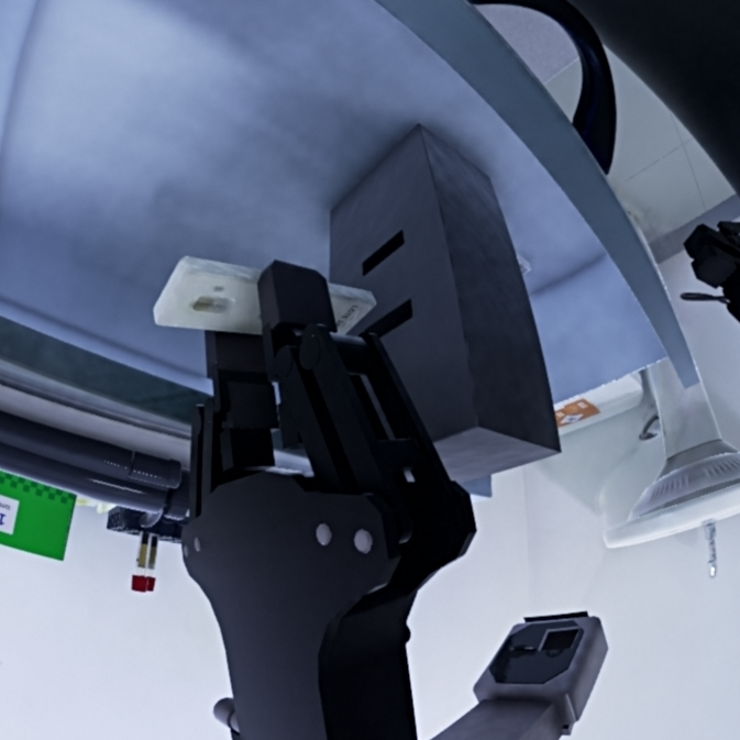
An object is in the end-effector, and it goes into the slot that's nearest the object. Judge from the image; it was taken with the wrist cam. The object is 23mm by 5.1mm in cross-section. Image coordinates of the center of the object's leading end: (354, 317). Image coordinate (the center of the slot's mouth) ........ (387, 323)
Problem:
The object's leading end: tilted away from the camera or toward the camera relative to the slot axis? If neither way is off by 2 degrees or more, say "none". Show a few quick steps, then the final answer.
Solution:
If it were straight, the object would be seen about 59° from end-on
It's seen about 45° from end-on
Its tail end leans 59 - 45 = 14° toward the camera, so its leading end points away from the camera
Final answer: away
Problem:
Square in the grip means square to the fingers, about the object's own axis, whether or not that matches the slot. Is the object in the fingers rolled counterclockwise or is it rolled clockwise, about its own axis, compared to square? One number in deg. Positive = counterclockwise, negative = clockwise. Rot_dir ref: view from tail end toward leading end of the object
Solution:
10
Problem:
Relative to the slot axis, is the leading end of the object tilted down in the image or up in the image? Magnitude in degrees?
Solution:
up, 11 degrees
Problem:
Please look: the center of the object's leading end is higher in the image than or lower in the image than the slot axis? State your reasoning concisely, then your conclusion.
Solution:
Leading end at (354, 317), slot at (387, 323)
Gap along the axis ≈ 14.2 mm
Pushed straight in, it lands at (385, 330)
Its miss has a component of 7.2 px down in the image
Scale that way ≈ 2.76 px/mm
Offset = 7.2 / 2.76 = 2.6 mm
Final answer: lower
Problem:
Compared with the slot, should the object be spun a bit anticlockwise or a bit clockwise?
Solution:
clockwise
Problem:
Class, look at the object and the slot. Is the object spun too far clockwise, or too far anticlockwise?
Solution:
anticlockwise
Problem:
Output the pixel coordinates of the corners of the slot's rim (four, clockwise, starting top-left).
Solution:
(364, 329), (411, 297), (413, 316), (364, 347)
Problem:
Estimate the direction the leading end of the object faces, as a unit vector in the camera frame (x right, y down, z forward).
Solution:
[0.79, 0.08, 0.60]
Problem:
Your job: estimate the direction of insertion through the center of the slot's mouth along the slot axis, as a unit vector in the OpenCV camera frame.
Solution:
[0.85, 0.32, 0.41]
